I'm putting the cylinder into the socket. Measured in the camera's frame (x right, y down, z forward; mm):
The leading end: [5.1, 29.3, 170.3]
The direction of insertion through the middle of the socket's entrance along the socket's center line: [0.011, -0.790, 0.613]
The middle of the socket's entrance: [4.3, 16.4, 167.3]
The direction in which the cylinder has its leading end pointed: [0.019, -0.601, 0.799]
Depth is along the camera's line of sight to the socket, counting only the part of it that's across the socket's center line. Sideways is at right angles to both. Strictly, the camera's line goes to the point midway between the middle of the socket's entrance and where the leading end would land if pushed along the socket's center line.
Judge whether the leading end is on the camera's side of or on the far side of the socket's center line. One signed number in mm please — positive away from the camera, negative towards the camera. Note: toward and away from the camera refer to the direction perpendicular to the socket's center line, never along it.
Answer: +10.3
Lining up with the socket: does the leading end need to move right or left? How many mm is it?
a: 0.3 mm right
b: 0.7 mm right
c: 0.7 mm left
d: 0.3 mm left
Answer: c
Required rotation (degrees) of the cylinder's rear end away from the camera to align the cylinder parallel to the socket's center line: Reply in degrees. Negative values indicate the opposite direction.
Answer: +15
